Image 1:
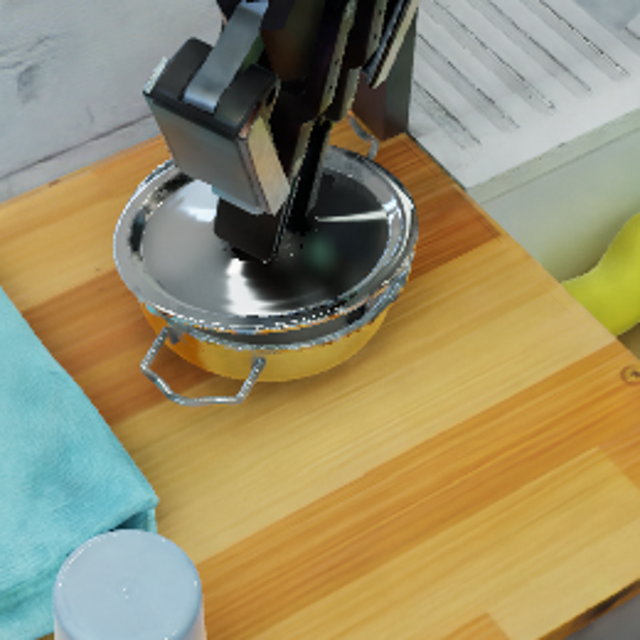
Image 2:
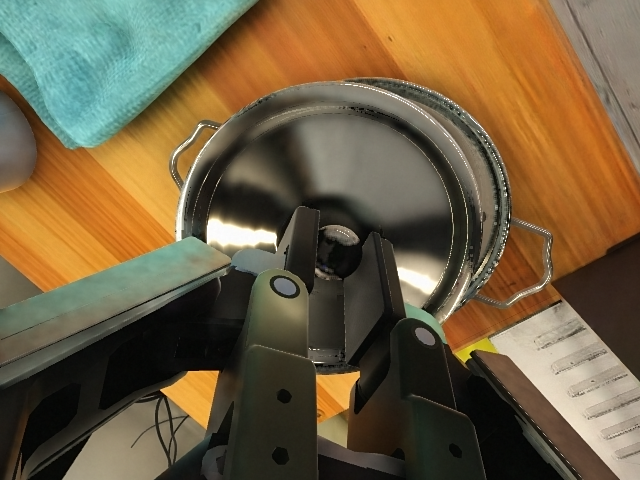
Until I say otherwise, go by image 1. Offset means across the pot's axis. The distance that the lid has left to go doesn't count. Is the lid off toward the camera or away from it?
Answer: toward

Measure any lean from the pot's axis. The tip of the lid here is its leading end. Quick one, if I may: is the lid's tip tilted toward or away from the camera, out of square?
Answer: Toward

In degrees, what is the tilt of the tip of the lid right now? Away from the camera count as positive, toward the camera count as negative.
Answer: -8°

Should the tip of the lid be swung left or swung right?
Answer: It should be swung left.

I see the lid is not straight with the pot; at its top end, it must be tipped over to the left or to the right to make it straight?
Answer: It must be tipped to the right.

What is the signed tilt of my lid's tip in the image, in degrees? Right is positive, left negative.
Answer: 7°
